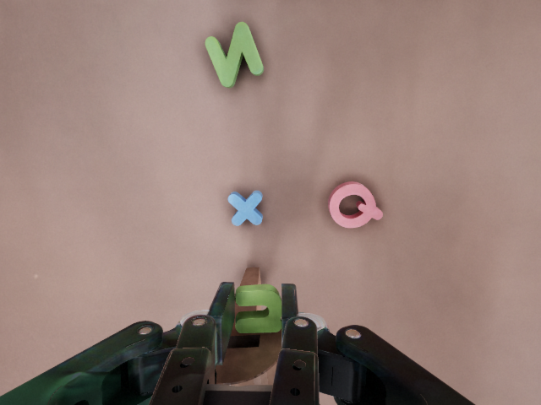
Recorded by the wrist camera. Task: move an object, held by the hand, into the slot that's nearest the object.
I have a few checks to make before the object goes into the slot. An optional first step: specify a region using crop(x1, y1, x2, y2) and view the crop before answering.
crop(170, 220, 330, 380)
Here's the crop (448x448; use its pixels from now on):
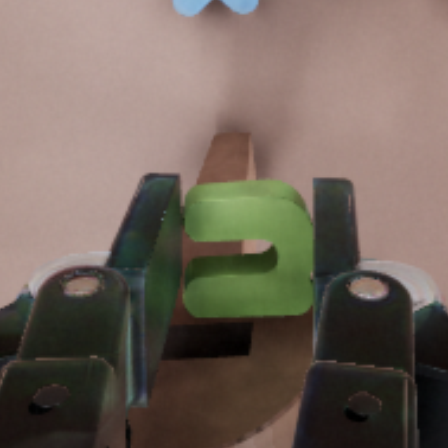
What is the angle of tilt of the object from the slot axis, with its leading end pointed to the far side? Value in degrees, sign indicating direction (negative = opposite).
-8
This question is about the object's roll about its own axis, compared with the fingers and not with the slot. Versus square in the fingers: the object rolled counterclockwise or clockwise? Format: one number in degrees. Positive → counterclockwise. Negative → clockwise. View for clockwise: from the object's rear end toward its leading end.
6
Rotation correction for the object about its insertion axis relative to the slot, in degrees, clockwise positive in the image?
+9
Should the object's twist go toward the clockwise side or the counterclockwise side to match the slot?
clockwise
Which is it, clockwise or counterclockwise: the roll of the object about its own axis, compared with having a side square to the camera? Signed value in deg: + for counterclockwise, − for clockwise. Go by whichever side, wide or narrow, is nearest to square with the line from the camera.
2
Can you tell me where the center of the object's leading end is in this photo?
(252, 307)
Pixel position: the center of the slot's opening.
(185, 341)
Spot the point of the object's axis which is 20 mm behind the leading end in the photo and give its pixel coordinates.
(247, 205)
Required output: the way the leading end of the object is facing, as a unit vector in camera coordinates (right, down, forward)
[0.04, 0.99, 0.12]
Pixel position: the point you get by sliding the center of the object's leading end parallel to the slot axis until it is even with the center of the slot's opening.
(255, 333)
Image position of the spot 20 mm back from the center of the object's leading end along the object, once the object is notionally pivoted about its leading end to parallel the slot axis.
(240, 214)
